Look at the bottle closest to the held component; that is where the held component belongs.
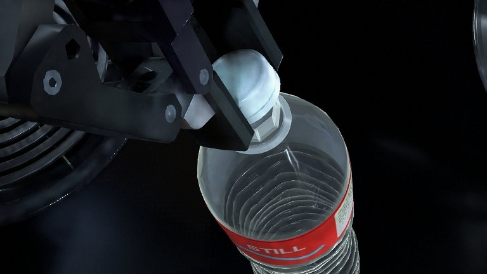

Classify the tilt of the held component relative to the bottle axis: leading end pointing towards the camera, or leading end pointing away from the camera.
towards
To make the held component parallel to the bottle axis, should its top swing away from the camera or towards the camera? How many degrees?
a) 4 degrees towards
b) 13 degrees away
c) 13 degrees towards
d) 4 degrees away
c
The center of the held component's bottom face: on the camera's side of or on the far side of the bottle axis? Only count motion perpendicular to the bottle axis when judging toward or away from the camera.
far side
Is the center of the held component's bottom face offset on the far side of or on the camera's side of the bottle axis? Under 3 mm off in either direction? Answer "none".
none
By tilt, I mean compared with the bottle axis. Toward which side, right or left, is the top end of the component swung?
left
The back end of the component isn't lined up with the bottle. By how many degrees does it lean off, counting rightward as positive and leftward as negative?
-13°
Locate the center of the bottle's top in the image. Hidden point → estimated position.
(247, 106)
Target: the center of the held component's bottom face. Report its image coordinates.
(246, 96)
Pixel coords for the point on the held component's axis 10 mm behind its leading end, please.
(233, 79)
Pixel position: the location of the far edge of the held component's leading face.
(239, 71)
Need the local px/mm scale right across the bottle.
2.7
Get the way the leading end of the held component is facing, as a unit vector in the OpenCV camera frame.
[0.45, 0.56, 0.70]
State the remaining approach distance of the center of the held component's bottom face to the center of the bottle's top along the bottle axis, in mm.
5.2 mm
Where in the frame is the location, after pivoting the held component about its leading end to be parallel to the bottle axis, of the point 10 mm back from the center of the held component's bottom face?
(241, 81)
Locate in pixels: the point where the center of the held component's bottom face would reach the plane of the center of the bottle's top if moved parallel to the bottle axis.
(249, 103)
